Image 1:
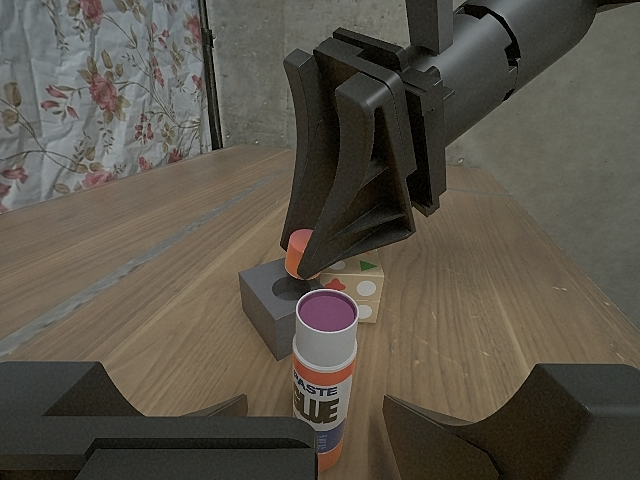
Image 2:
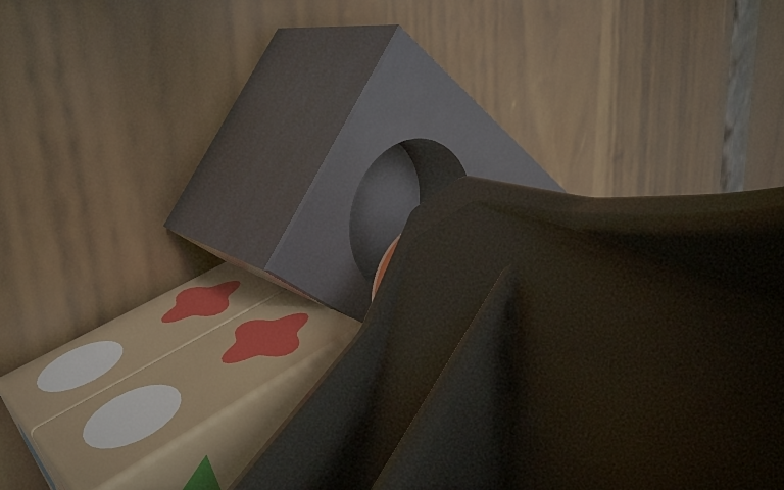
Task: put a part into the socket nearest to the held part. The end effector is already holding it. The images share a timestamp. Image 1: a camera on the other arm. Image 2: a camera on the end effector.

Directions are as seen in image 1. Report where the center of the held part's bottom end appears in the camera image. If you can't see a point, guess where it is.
[302, 266]
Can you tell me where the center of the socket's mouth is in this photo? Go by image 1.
[291, 287]
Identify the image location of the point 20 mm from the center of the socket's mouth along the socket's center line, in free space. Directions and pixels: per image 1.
[291, 265]
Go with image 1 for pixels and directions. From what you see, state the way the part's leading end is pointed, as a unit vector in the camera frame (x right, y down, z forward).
[-0.21, 0.76, 0.61]
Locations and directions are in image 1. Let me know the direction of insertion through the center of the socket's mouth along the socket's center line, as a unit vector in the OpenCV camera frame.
[-0.04, 0.88, 0.48]
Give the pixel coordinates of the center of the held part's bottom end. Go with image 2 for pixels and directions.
[446, 295]
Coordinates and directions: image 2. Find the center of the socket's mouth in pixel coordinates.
[414, 218]
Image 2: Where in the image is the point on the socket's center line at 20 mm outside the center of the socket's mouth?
[494, 239]
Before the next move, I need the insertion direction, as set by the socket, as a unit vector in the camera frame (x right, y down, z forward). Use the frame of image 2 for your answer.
[-0.62, -0.20, 0.76]
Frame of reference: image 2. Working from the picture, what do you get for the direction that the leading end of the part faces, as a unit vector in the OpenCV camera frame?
[-0.44, -0.12, 0.89]
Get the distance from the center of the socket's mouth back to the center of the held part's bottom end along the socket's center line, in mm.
14
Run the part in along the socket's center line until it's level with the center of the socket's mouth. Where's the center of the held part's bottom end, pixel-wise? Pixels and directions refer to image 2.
[391, 275]
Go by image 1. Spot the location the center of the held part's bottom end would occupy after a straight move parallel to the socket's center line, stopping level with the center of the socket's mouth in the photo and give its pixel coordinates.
[302, 281]
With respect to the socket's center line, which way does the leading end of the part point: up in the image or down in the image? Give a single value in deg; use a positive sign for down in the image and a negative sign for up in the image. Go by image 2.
1
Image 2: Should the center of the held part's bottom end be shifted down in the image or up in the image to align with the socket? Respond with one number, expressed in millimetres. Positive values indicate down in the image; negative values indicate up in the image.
-11
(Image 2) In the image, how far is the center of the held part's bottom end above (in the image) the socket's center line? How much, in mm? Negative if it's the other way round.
-11
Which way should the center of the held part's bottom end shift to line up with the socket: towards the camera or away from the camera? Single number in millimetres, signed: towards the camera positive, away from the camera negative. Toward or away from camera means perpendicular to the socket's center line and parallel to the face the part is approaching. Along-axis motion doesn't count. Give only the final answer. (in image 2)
-1
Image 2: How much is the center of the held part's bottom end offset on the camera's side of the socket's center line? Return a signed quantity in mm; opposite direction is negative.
1
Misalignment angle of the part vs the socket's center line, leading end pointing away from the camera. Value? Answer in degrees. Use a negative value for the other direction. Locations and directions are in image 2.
14
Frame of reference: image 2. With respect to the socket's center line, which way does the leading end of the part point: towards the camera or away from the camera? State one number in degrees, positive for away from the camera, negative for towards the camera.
14
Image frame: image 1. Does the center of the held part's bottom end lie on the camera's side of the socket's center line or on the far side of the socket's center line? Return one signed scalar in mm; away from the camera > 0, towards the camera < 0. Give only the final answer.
7
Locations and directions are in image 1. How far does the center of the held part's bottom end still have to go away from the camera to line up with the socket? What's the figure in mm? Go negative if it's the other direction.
-7
